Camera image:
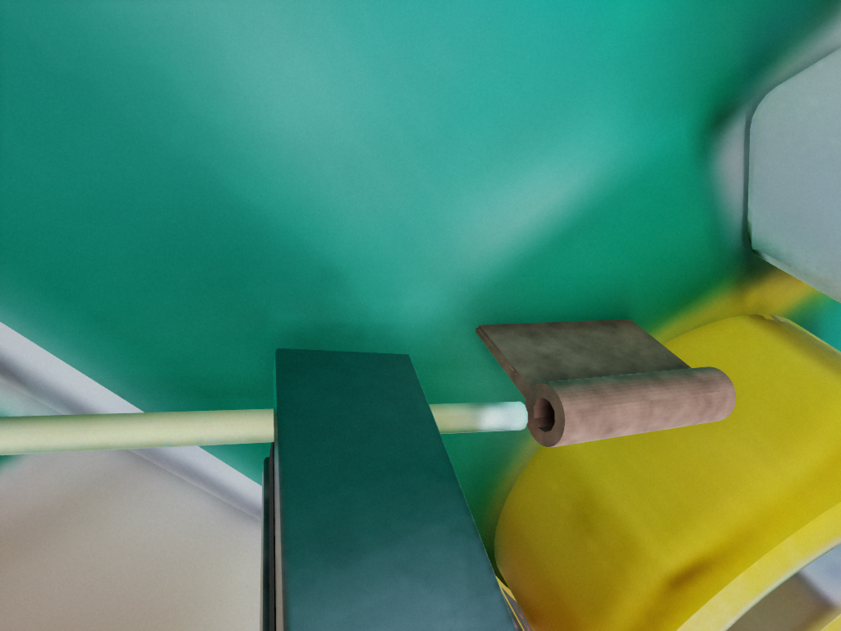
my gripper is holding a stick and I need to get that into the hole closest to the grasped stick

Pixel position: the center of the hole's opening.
(543, 414)

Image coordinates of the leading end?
(520, 415)

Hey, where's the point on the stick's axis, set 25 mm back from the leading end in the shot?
(395, 420)

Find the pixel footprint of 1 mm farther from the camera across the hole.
3.4

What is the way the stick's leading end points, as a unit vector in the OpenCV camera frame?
[0.94, 0.03, 0.34]

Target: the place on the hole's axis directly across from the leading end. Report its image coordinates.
(537, 415)

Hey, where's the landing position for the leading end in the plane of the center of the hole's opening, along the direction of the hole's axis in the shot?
(527, 414)

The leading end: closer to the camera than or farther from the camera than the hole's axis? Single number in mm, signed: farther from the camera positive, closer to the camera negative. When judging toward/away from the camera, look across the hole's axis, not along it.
+5.0

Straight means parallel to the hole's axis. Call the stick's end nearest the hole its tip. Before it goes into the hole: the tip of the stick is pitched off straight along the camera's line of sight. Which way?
Toward the lens

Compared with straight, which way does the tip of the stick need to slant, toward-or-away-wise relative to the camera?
Away from the camera
